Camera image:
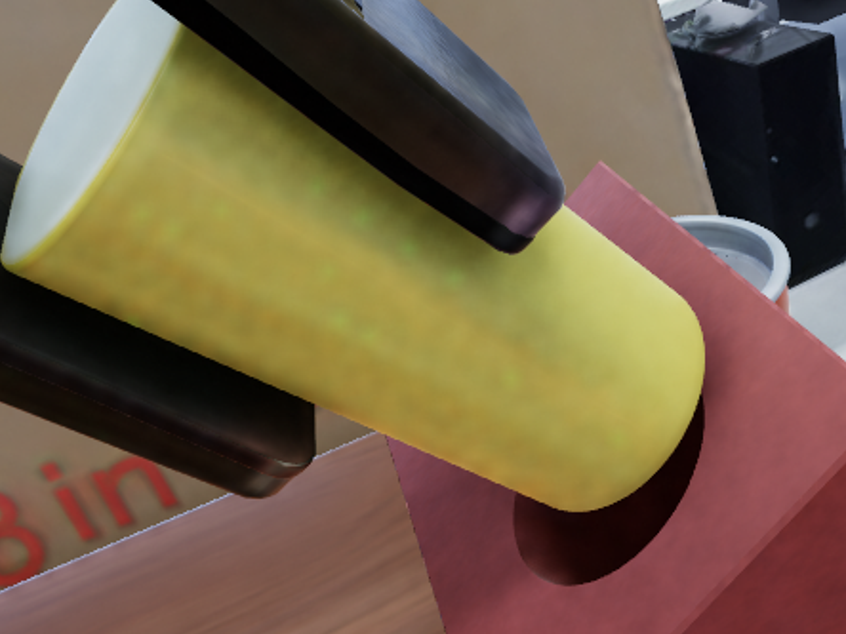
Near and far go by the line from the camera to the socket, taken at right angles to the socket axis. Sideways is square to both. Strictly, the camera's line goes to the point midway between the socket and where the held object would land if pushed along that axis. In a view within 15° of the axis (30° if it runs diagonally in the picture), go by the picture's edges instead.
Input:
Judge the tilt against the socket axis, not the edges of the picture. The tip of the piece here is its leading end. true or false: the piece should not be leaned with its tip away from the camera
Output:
true

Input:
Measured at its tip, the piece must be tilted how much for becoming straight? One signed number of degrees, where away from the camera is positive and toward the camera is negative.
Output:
-7°

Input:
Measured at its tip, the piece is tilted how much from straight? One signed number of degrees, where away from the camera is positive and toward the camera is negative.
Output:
+7°

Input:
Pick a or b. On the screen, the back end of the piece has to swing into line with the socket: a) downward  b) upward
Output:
b

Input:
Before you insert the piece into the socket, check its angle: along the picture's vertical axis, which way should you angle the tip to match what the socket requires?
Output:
Down

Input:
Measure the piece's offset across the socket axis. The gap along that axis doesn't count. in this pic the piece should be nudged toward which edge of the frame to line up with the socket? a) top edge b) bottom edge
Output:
b

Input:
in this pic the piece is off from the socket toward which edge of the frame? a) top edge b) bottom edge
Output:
a

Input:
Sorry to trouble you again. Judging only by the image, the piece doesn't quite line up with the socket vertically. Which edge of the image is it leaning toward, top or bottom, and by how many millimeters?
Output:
Top, 7.0 mm
